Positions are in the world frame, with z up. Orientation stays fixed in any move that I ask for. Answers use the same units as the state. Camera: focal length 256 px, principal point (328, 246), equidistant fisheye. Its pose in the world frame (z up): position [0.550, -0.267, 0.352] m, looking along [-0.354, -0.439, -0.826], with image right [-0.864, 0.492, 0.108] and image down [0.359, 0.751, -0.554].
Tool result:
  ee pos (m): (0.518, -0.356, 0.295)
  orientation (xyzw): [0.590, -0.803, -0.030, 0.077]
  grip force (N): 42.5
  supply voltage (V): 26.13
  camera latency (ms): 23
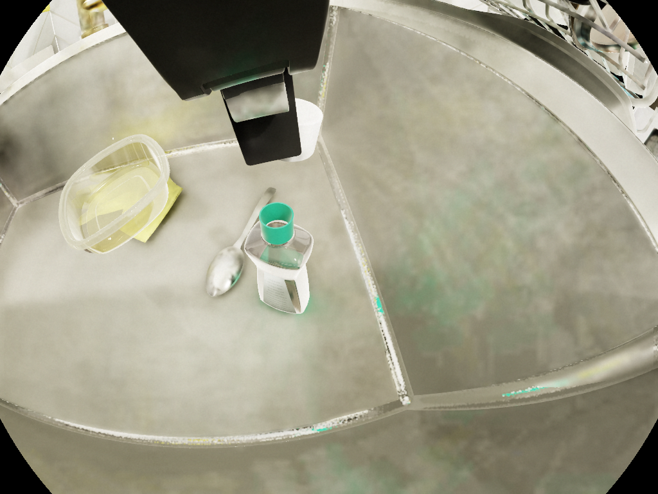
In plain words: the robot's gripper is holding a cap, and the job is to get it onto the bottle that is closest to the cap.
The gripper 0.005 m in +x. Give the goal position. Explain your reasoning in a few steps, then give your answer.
Now at (0.518, -0.356, 0.295)
Move by (0.005, 0.000, 0.000)
x: 0.518 + 0.005 = 0.523
y: -0.356 + 0.000 = -0.356
z: 0.295 + 0.000 = 0.295
Answer: (0.523, -0.356, 0.295)
